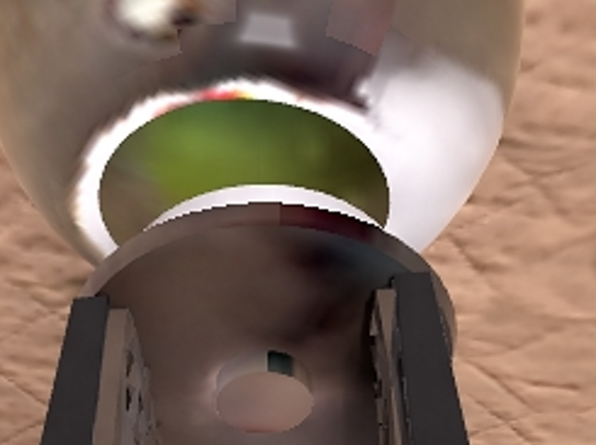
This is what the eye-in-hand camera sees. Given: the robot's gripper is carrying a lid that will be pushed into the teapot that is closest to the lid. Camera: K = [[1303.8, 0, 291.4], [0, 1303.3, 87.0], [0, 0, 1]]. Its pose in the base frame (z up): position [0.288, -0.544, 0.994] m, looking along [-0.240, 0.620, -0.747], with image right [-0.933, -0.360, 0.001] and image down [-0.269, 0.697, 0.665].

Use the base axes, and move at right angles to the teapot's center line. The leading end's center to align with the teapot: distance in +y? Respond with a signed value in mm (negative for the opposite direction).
+4
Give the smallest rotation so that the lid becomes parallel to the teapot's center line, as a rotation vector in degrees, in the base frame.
[-4, 0, 0]
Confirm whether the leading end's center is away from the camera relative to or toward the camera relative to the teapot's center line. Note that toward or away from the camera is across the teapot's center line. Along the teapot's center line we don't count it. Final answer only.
Toward
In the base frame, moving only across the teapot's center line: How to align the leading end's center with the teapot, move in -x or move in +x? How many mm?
+x, 2 mm
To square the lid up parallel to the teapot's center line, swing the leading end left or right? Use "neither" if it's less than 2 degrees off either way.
neither
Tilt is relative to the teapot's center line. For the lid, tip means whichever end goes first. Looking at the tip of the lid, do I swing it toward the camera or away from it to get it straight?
Toward
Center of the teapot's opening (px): (244, 205)
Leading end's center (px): (264, 290)
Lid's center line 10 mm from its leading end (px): (264, 352)
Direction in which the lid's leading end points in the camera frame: [-0.02, -0.61, 0.79]
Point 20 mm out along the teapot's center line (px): (240, 323)
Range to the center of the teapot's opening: 17.8 cm
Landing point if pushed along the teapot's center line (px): (266, 188)
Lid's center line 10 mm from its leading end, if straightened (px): (262, 356)
